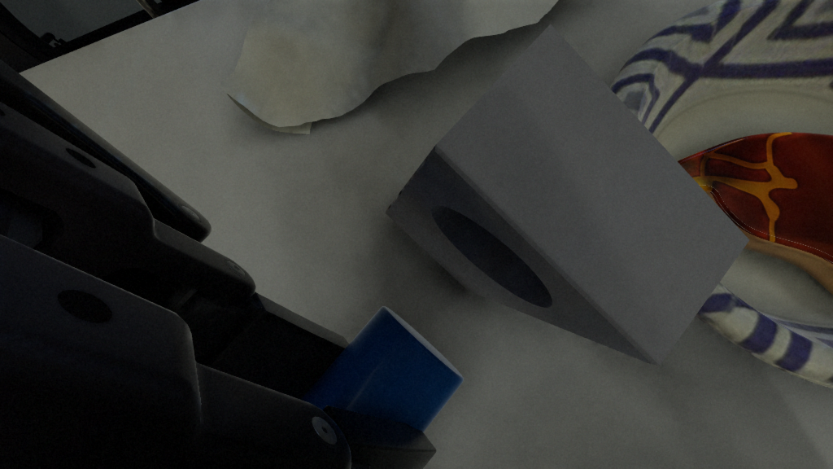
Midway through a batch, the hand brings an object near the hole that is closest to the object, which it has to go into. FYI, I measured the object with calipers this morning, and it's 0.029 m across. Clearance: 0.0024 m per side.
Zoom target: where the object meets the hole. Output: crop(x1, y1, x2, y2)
crop(350, 139, 680, 469)
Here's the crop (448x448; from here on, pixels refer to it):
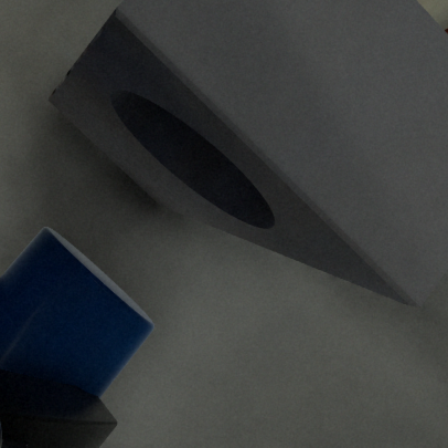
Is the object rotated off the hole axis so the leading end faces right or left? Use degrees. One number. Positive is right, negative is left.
-1.0
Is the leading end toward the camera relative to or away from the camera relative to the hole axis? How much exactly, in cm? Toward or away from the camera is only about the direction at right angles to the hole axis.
Away, 1.92 cm
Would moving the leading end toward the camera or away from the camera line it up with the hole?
Toward
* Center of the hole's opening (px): [185, 160]
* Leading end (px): [99, 273]
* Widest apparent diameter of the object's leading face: 150 px
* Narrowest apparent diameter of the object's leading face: 9 px
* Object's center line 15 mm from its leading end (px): [49, 334]
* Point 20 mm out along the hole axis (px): [107, 251]
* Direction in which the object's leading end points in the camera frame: [0.66, -0.74, 0.16]
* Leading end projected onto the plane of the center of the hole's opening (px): [178, 181]
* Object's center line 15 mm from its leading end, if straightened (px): [48, 332]
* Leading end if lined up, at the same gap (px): [87, 274]
